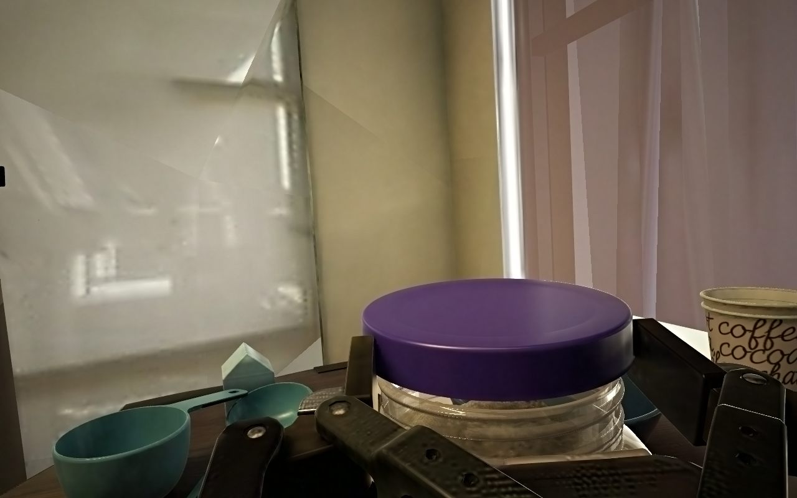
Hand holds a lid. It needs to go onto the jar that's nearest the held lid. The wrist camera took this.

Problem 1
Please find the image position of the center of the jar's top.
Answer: [495, 362]
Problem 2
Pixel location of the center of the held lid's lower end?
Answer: [491, 342]
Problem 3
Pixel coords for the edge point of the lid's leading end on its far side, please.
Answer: [490, 308]
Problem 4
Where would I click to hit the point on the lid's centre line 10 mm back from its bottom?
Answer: [490, 316]
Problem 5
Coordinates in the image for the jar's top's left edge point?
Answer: [381, 362]
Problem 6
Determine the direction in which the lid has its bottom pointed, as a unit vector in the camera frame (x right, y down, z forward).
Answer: [0.06, 0.99, 0.14]
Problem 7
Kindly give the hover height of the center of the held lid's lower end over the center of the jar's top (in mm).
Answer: 7.8
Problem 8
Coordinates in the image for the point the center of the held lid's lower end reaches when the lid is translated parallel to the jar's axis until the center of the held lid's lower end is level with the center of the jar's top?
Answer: [492, 363]
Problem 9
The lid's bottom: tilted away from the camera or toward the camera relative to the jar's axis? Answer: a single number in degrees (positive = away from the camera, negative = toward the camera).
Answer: 4
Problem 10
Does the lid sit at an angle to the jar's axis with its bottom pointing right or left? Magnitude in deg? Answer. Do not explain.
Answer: 0 deg
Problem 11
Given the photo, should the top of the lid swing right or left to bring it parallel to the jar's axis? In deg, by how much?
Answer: 0 deg
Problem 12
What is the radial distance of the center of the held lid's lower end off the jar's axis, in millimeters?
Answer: 1.7
